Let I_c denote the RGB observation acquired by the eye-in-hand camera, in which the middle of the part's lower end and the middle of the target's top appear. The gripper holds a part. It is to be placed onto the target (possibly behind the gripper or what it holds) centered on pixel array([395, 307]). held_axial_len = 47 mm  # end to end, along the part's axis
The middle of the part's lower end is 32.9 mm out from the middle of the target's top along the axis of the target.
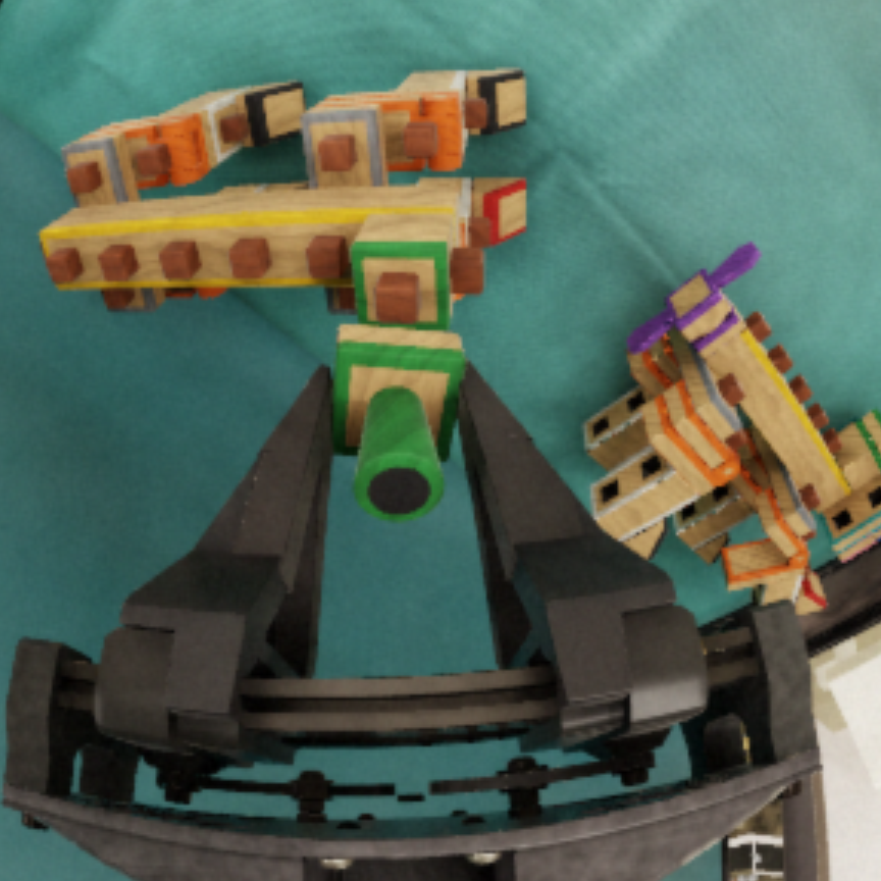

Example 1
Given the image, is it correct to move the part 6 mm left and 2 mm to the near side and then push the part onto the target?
Not yet. Tilt the part's rear end 8° left and 10° to the far side, pivoting on its leading end. Twist it 10° counterclockwise, as seen from its rear end. Then make that move, and guide it straight on.

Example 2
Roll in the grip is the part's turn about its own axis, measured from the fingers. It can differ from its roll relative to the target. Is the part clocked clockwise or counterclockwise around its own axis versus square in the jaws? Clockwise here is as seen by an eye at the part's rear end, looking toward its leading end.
clockwise

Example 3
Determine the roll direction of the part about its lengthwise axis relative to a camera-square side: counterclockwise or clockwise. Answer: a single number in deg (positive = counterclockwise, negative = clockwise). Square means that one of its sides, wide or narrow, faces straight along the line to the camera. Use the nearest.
-9
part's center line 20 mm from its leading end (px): (395, 419)
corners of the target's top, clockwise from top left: (373, 289), (413, 290), (416, 325), (376, 324)
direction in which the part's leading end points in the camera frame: [0.02, -0.44, 0.90]
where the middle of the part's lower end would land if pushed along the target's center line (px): (410, 317)
